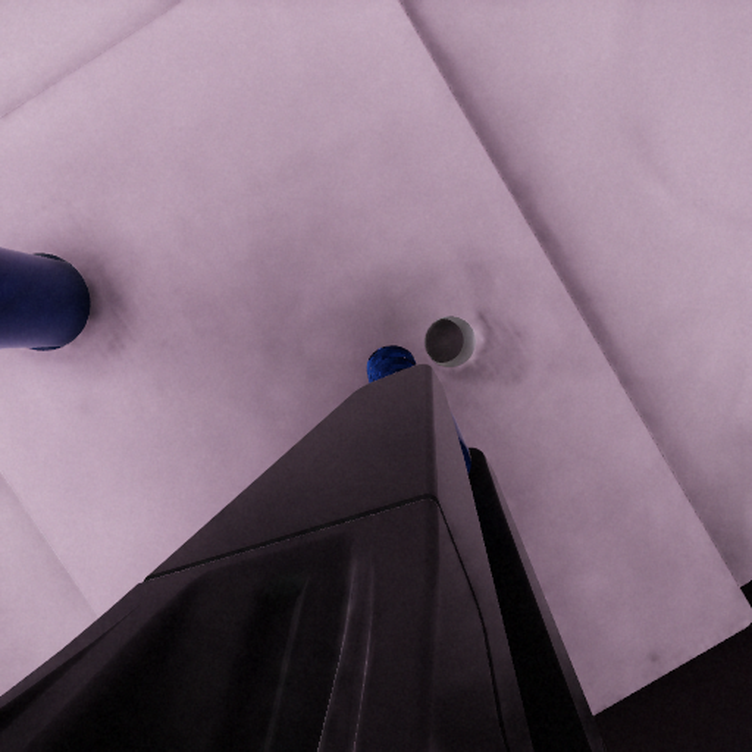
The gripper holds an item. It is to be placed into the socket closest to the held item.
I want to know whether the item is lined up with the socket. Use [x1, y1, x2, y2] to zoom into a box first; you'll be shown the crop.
[270, 190, 560, 480]
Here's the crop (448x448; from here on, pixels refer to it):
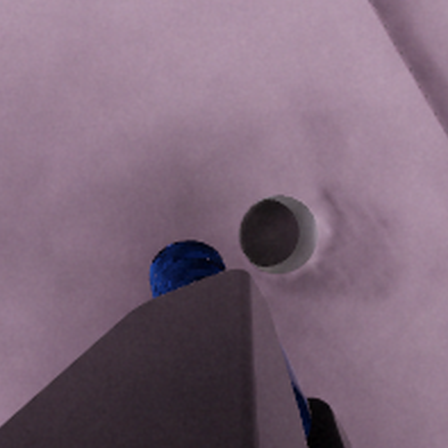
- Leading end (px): (186, 271)
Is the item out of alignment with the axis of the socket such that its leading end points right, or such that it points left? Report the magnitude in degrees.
6° left
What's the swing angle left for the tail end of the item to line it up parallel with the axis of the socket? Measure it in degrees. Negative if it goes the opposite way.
6
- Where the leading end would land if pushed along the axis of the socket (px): (183, 267)
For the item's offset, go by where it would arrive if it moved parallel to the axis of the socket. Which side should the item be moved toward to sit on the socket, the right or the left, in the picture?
right
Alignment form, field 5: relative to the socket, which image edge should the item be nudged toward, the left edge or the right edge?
Right edge
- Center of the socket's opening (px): (278, 234)
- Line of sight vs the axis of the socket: 8°
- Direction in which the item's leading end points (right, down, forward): [-0.12, -0.48, 0.87]
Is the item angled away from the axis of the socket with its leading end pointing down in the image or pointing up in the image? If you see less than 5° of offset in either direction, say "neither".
Up
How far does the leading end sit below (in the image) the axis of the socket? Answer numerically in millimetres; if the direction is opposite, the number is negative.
3.8
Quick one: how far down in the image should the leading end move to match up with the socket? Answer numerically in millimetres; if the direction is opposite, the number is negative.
-3.8
